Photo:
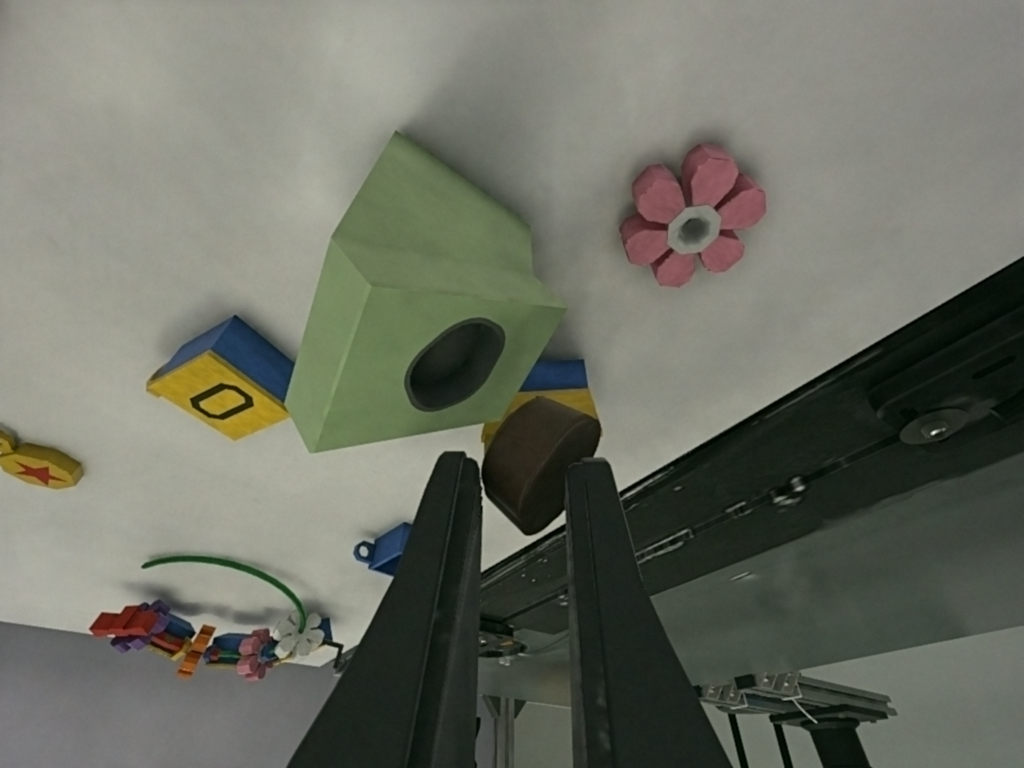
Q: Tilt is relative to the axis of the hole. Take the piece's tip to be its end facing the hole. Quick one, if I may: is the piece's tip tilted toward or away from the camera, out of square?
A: Away

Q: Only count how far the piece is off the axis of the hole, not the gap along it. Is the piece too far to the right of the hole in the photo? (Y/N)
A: N

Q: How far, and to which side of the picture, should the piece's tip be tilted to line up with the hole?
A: 15° to the right

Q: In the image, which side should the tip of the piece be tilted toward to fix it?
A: Right

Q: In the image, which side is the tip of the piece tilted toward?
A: Left

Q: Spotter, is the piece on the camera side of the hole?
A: Yes

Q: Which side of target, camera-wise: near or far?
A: Near.

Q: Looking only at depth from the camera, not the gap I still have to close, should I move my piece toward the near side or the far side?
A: Toward the far side.
